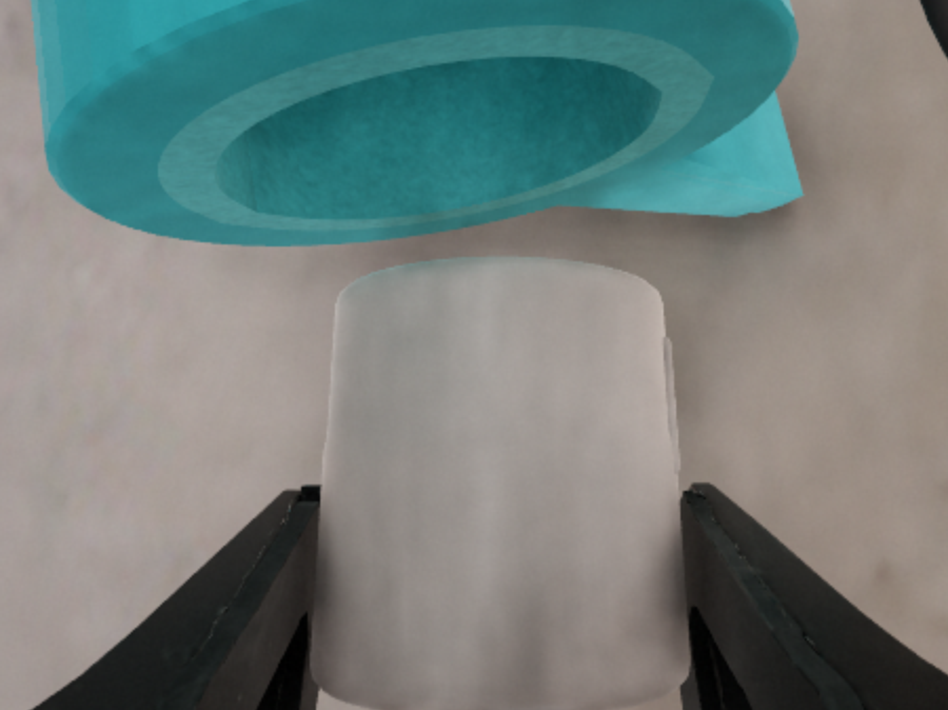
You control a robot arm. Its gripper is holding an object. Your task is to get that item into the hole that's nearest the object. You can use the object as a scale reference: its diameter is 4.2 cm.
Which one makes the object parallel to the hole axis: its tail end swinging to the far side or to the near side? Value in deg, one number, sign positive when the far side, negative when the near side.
+8
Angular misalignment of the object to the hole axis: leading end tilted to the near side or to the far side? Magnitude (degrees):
Far side, 8 degrees
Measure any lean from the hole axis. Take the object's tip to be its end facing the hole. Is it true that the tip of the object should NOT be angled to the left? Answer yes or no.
no
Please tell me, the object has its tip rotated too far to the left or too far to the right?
Too far to the right.
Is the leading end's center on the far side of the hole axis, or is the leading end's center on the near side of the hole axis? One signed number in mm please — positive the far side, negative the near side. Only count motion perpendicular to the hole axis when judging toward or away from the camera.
+21.5
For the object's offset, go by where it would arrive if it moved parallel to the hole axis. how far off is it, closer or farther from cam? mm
farther, 21.5 mm
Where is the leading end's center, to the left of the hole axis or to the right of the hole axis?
Right
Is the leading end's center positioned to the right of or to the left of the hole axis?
Right
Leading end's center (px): [499, 302]
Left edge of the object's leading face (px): [340, 303]
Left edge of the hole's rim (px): [226, 197]
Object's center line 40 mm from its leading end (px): [500, 642]
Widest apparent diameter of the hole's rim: 453 px
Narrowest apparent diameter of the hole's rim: 146 px
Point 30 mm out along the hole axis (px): [497, 445]
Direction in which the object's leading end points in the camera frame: [0.00, -0.95, 0.30]
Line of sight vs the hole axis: 72 degrees
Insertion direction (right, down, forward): [-0.19, -0.97, 0.17]
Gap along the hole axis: 13.6 mm
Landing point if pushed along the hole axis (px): [479, 201]
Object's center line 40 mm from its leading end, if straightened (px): [561, 625]
